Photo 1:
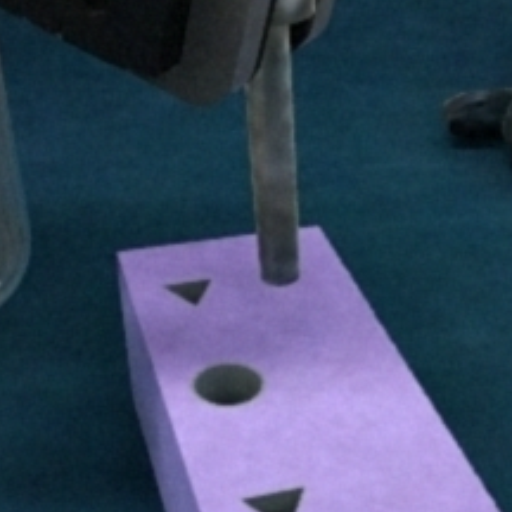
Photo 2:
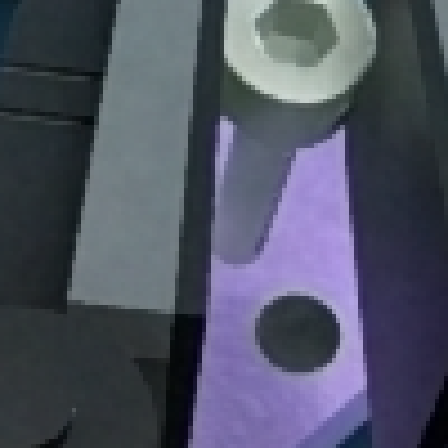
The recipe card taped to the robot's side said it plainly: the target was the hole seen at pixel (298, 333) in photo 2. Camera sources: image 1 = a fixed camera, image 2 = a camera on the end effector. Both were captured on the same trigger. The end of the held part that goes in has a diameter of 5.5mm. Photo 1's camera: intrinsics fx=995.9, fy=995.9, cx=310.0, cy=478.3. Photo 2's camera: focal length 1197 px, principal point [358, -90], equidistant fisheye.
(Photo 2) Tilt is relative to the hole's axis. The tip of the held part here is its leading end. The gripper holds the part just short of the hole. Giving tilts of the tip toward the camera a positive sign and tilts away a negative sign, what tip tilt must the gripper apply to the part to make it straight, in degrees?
+4°

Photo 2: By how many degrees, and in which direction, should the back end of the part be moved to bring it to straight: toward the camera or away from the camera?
4°, away from the camera

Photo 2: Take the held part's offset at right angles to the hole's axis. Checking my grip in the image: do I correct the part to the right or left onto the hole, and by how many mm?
Right, 9.2 mm

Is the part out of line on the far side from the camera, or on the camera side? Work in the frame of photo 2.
On the far side from the camera, 1.5 mm.

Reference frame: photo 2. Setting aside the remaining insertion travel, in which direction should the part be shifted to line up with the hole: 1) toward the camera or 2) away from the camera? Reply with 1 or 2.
1

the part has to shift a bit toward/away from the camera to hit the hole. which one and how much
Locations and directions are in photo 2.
toward, 1.5 mm
